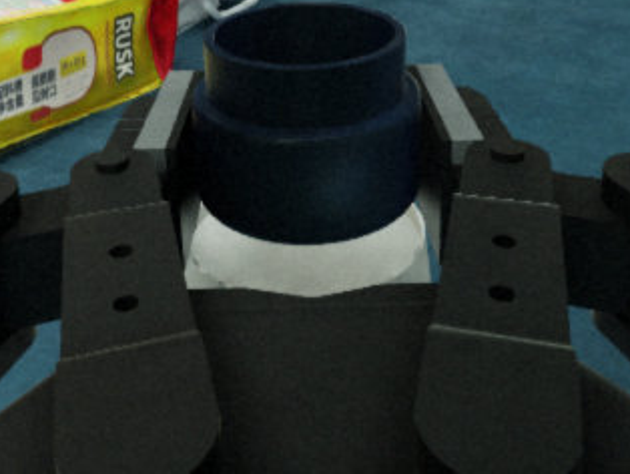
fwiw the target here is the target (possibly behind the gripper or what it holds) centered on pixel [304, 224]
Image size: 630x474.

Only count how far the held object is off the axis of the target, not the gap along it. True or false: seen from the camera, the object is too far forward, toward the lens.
True

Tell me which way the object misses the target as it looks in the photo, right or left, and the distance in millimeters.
Right, 1 millimeter

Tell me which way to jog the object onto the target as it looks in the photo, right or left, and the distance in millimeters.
Left, 1 millimeter

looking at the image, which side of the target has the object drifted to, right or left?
right
